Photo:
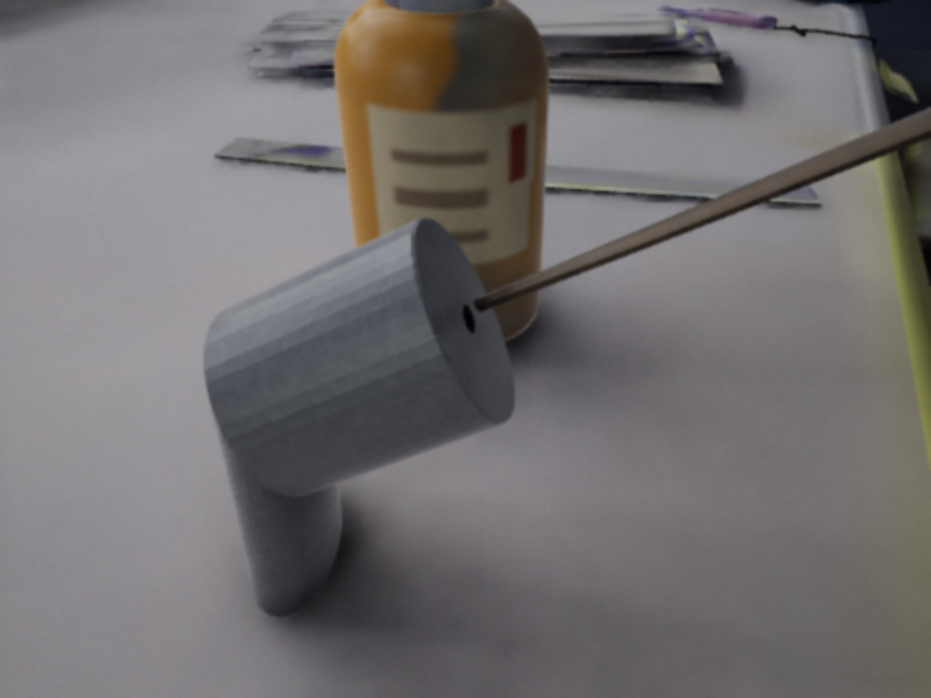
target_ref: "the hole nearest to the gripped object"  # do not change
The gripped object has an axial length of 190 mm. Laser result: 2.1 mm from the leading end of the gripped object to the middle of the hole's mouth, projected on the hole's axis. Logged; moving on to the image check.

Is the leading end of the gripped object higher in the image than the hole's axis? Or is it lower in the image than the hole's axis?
Higher

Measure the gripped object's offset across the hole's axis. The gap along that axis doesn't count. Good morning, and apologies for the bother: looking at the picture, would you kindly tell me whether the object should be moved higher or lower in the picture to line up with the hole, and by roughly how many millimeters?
Lower, by 2 mm

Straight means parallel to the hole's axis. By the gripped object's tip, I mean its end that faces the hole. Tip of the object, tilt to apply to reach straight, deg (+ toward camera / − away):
9°

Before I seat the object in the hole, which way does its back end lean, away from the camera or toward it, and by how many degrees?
Toward the camera, by 9 degrees.

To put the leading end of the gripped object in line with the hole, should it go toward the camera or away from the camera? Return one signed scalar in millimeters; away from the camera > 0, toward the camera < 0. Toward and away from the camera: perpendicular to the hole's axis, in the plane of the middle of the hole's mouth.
-2

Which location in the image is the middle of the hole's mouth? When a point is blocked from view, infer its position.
(468, 318)

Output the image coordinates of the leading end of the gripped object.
(477, 305)

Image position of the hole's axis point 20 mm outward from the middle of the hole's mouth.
(561, 280)

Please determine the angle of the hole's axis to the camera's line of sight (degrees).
74°

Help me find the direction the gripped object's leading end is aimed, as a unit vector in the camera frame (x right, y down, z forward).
[-0.84, 0.32, 0.44]

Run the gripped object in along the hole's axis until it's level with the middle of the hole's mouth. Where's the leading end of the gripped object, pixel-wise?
(468, 309)

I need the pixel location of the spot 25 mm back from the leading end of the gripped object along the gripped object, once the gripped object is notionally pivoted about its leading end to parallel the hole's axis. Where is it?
(593, 257)

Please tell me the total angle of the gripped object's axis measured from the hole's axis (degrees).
9°
